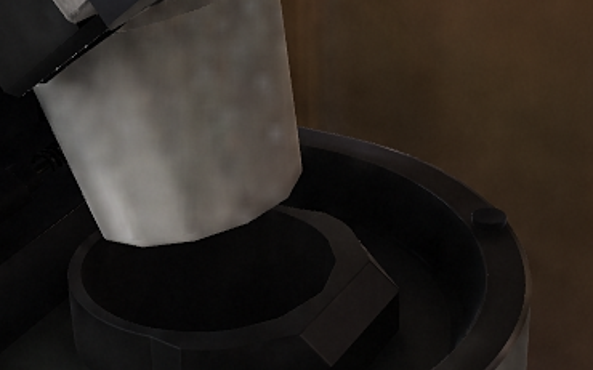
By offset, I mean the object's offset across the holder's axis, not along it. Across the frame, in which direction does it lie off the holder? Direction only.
left
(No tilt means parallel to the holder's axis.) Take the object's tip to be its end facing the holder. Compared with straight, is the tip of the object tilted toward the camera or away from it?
The tip is tilted 6.7° toward the camera.
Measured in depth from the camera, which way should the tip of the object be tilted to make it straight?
Away from the camera
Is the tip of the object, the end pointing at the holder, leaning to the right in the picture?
Yes
